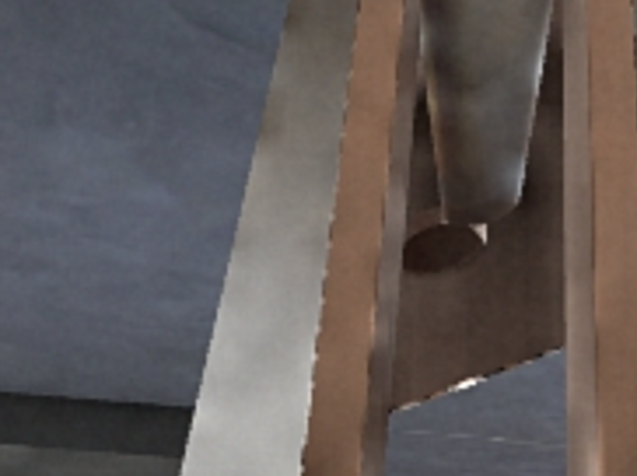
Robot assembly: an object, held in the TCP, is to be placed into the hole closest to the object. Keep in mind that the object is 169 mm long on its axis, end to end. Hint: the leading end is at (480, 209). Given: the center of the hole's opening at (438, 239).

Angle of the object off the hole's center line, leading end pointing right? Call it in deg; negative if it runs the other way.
1
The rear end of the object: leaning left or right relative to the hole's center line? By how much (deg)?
left, 1°
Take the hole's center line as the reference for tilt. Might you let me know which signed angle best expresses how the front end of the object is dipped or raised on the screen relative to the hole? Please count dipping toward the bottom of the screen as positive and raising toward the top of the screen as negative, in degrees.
+11°
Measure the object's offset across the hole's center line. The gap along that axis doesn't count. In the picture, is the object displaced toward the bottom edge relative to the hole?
No
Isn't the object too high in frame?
Yes
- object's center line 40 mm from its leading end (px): (489, 41)
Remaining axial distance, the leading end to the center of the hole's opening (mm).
Unclear when looking along the axis: roughly 0 to 7 mm. A side view would settle it.
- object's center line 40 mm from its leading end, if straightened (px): (497, 116)
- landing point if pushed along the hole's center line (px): (480, 209)
